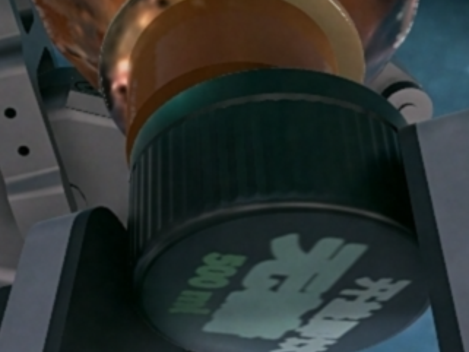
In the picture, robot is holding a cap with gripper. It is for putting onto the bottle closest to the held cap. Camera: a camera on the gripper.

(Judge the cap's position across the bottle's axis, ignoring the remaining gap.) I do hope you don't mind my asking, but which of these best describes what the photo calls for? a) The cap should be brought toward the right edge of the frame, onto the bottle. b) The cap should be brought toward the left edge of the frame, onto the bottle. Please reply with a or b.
b
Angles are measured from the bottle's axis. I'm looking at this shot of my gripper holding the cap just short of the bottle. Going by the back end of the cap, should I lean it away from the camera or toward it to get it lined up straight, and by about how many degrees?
Toward the camera, 9°
